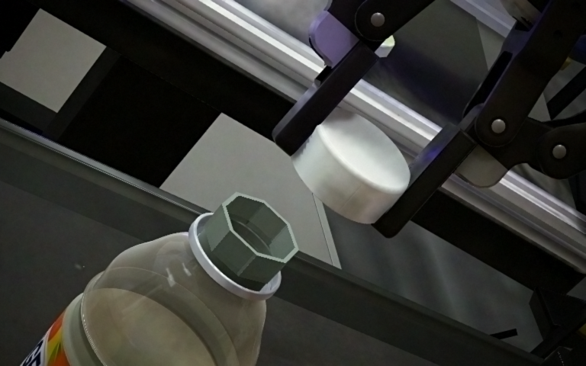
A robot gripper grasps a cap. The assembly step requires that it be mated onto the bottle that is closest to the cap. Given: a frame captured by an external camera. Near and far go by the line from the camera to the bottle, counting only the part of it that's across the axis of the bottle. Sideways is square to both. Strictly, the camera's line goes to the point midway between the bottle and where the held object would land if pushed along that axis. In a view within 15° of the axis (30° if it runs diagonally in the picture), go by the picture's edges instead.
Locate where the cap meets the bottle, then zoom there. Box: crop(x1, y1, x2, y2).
crop(160, 76, 450, 366)
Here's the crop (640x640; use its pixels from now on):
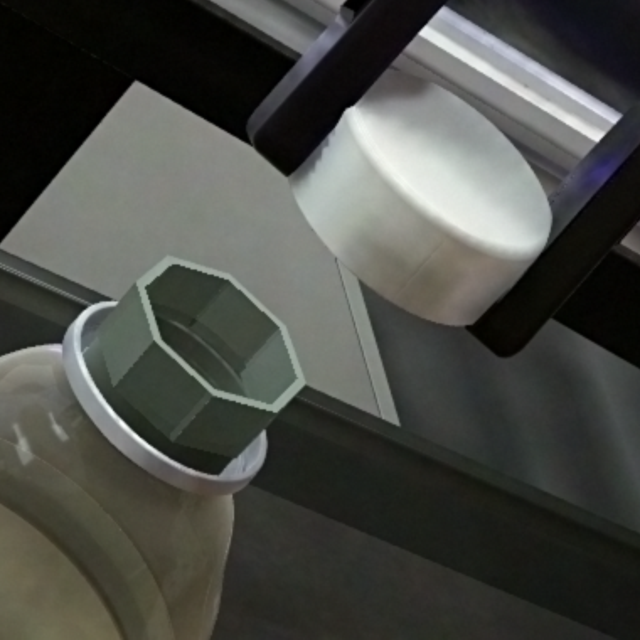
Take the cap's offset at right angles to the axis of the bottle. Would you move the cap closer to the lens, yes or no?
No
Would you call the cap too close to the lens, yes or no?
Yes
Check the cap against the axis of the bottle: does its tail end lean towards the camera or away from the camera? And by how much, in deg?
Away, 0.9°
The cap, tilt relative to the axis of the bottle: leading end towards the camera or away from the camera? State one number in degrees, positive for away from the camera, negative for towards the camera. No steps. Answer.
-0.9
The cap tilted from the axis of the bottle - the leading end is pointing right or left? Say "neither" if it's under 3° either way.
neither
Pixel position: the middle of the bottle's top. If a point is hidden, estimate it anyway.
[223, 332]
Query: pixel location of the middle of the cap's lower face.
[391, 229]
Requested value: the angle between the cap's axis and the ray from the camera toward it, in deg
63.2°
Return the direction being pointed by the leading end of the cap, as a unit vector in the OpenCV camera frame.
[-0.58, 0.67, 0.47]
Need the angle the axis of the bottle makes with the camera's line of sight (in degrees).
58.8°
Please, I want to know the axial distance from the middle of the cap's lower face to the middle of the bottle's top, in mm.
35.0 mm
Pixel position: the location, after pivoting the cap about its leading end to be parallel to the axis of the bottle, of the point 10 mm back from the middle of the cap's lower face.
[437, 179]
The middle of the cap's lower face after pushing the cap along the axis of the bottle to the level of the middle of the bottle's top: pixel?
[237, 395]
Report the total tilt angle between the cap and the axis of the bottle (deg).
1.5°
